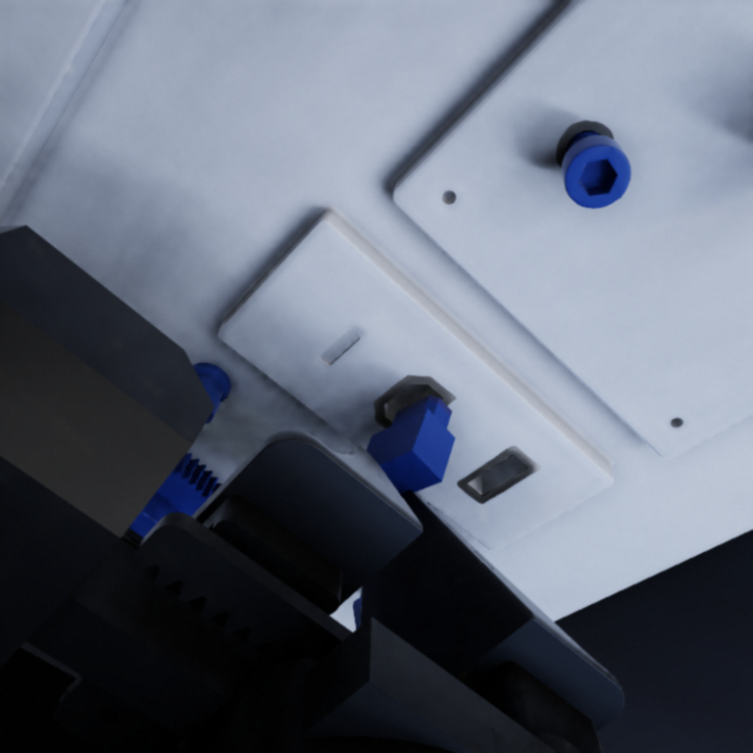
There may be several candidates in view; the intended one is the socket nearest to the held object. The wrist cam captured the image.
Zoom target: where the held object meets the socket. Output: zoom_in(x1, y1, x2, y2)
zoom_in(320, 340, 480, 500)
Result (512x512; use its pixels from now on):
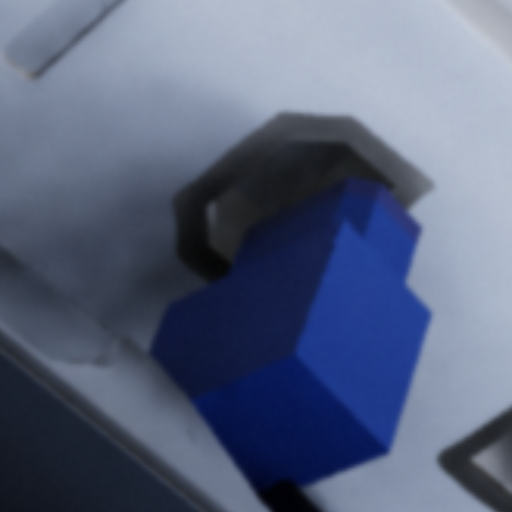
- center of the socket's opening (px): [286, 207]
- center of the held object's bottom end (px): [325, 231]
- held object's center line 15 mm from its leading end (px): [283, 347]
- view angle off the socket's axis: 37°
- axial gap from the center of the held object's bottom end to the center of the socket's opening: 2.9 mm
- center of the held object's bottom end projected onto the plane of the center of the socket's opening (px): [327, 212]
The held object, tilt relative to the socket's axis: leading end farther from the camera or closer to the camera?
closer
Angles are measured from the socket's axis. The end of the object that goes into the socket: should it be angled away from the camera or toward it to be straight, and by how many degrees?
Away from the camera, 6°
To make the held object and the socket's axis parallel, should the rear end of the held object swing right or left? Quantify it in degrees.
8° right
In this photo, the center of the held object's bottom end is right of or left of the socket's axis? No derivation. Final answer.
right
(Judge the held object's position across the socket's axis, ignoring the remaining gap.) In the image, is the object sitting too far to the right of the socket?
Yes
